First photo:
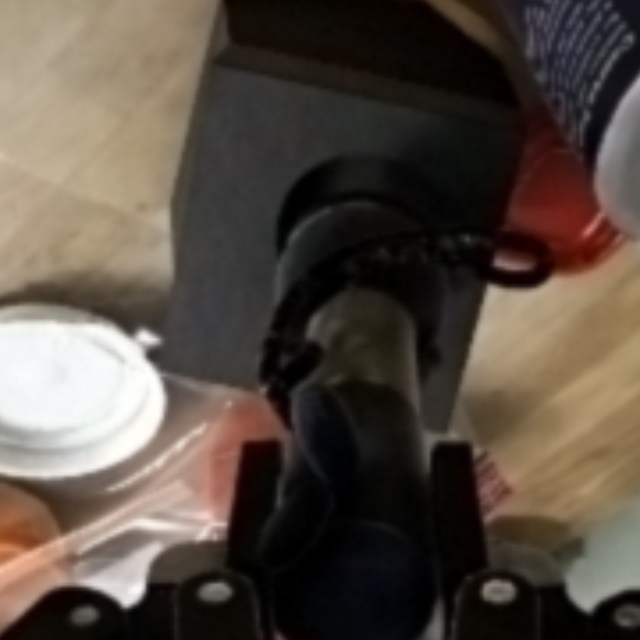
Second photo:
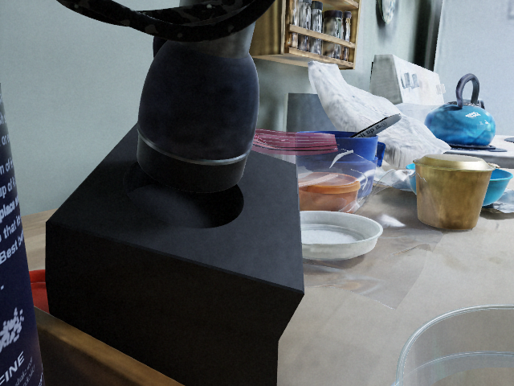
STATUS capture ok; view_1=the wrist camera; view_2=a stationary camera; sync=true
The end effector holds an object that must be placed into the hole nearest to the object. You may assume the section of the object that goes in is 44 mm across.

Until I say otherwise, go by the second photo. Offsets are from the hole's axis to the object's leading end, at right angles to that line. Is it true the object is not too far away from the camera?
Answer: No
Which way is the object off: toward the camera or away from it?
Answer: Away from the camera, 3.1 mm.
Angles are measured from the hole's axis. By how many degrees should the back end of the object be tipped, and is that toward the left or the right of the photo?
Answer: 4°, toward the right.
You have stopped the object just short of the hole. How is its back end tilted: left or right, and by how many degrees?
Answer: Left, 4°
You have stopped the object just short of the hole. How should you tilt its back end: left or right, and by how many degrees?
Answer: Right, 4°
